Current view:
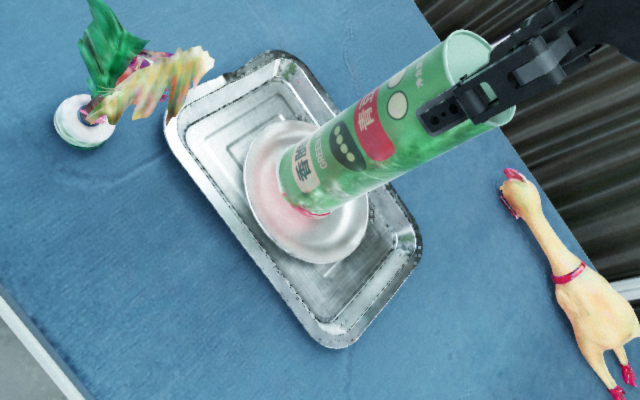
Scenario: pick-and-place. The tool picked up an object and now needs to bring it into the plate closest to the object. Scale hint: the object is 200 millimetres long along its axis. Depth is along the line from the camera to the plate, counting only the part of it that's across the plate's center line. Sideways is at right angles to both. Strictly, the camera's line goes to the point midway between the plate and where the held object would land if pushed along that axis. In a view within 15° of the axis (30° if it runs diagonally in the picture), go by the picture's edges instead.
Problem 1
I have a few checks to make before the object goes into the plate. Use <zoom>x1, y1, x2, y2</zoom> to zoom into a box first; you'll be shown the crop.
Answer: <zoom>150, 20, 490, 360</zoom>
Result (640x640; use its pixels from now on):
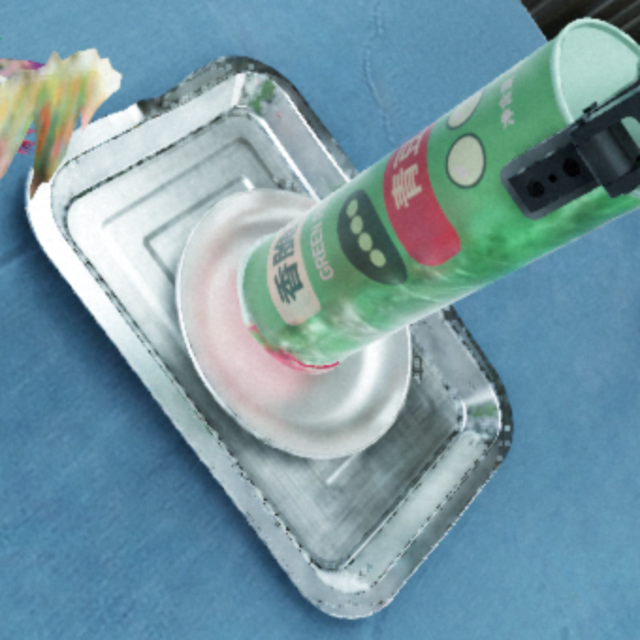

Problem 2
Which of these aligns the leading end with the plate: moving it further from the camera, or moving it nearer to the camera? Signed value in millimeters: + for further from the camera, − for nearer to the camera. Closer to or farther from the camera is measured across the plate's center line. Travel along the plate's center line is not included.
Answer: 1.3
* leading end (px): (297, 303)
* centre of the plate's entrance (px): (302, 318)
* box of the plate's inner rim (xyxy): [181, 192, 408, 451]
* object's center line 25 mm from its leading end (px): (328, 285)
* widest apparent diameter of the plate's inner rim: 276 px
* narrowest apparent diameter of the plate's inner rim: 205 px
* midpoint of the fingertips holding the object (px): (562, 152)
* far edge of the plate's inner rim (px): (384, 268)
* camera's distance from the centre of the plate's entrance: 54.6 cm
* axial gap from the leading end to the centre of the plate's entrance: 3.4 mm
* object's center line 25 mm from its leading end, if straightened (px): (327, 284)
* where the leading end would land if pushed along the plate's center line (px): (293, 306)
